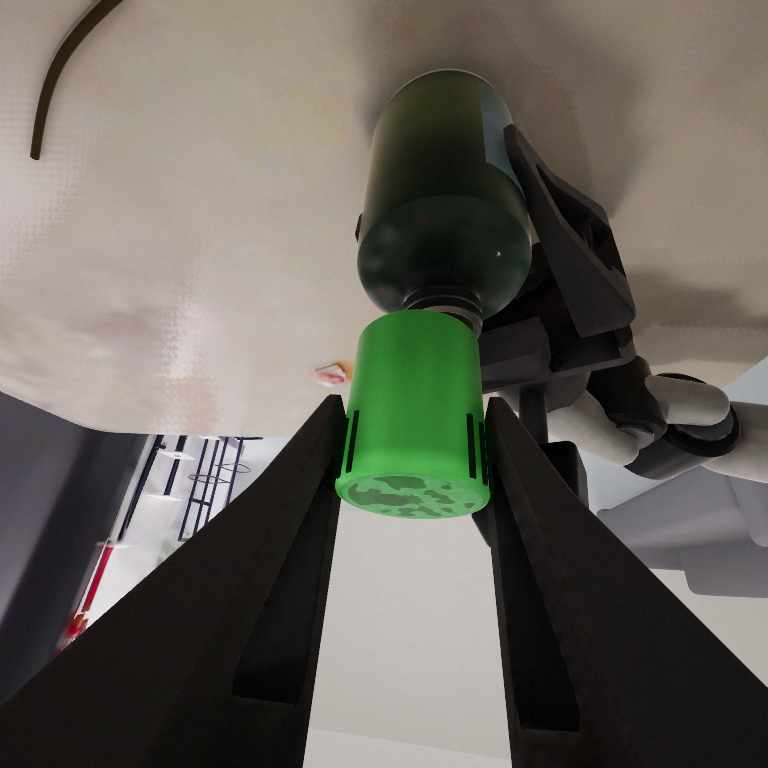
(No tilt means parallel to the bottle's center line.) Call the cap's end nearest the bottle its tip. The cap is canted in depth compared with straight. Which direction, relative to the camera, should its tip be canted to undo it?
Toward the camera
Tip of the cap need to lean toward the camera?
Yes
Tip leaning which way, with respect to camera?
Away from the camera.
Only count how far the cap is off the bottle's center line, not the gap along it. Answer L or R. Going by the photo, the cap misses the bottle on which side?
L
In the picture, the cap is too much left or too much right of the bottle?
Too much left
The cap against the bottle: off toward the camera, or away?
toward the camera
